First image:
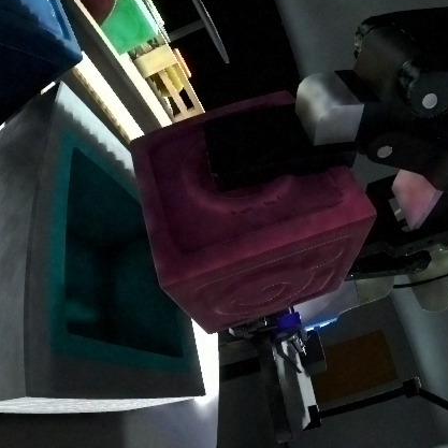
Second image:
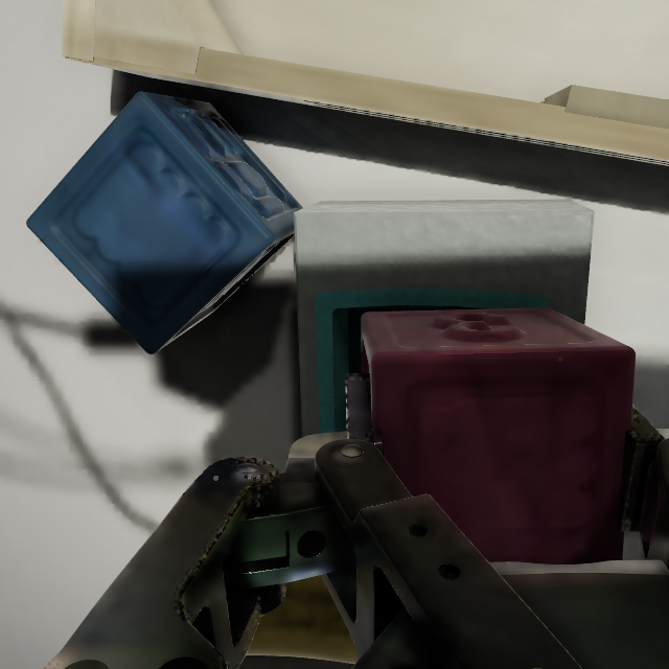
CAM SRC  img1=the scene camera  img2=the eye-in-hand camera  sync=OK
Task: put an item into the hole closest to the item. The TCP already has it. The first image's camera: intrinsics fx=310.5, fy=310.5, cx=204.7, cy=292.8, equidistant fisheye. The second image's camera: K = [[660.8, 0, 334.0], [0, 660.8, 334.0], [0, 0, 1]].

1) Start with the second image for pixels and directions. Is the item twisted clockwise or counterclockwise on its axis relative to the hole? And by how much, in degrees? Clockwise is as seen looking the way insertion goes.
1° counterclockwise
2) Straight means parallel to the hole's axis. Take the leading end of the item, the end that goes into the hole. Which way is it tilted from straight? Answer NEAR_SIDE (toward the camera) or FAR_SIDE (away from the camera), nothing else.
FAR_SIDE
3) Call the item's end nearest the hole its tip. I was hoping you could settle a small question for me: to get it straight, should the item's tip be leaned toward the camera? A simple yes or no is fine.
Yes
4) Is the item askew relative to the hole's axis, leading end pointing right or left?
left
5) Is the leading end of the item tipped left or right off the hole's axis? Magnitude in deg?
10° left
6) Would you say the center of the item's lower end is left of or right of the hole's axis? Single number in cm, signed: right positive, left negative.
0.82
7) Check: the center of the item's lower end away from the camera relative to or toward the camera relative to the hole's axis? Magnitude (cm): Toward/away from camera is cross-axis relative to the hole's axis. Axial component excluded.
0.44 cm toward
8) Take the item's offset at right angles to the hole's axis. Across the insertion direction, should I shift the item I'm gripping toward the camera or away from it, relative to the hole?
I should shift it away from the camera.
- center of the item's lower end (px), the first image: (169, 245)
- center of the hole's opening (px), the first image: (129, 258)
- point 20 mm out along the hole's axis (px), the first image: (186, 235)
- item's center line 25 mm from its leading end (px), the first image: (241, 219)
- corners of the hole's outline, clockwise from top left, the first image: (73, 142), (161, 224), (184, 359), (66, 332)
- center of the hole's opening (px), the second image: (426, 399)
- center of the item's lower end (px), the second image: (454, 400)
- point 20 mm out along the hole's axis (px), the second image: (424, 426)
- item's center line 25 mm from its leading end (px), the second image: (473, 430)
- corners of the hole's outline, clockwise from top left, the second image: (331, 303), (529, 307), (518, 492), (335, 481)
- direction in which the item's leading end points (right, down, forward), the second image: [0.00, -0.19, 0.98]
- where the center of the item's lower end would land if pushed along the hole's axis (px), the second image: (454, 387)
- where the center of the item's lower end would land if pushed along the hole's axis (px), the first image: (142, 256)
